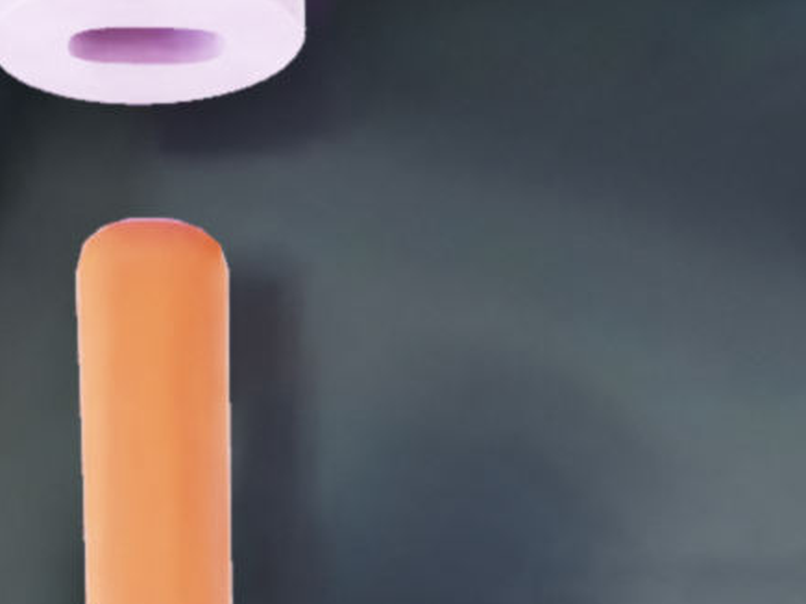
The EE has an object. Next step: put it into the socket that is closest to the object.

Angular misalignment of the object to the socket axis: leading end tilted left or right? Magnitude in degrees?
Right, 0.9 degrees
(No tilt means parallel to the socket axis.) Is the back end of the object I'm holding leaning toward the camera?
Yes.
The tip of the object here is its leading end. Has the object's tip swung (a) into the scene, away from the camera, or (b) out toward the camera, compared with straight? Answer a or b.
a
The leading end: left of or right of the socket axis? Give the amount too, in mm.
Left, 0.3 mm
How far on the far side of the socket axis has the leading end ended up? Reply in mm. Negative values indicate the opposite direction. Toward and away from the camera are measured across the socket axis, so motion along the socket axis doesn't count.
0.2
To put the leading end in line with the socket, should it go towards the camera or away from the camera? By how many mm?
Towards, 0.2 mm
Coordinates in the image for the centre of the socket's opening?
(147, 46)
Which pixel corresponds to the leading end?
(151, 226)
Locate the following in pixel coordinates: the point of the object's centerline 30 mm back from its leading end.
(156, 486)
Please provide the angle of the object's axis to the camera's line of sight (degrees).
62.9 degrees
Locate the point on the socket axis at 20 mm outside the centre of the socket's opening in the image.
(153, 220)
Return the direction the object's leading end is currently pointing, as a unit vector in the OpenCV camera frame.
[-0.03, -0.95, 0.30]
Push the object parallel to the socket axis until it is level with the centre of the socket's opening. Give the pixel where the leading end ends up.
(144, 46)
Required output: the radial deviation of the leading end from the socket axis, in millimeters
0.3 mm
